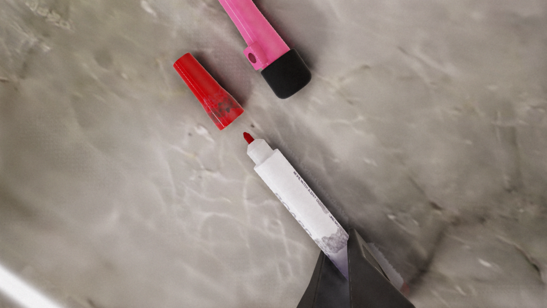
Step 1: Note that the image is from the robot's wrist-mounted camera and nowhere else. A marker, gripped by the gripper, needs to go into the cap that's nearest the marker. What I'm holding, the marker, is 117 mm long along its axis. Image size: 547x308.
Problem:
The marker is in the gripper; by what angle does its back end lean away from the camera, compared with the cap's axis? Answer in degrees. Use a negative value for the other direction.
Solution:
-2

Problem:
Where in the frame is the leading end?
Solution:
(243, 132)

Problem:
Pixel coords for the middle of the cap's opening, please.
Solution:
(232, 120)

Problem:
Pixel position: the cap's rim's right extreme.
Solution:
(243, 111)

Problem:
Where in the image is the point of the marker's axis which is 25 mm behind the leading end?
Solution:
(279, 175)

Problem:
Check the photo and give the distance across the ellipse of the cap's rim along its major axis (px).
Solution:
29

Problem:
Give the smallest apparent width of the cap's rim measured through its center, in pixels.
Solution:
1

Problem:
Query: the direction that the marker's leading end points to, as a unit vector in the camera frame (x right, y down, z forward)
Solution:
[-0.63, -0.76, -0.13]

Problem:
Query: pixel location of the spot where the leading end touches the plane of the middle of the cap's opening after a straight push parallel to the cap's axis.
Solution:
(233, 120)

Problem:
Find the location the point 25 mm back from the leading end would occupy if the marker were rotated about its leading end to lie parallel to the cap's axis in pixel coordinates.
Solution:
(279, 175)

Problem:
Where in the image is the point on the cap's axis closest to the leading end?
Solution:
(242, 133)
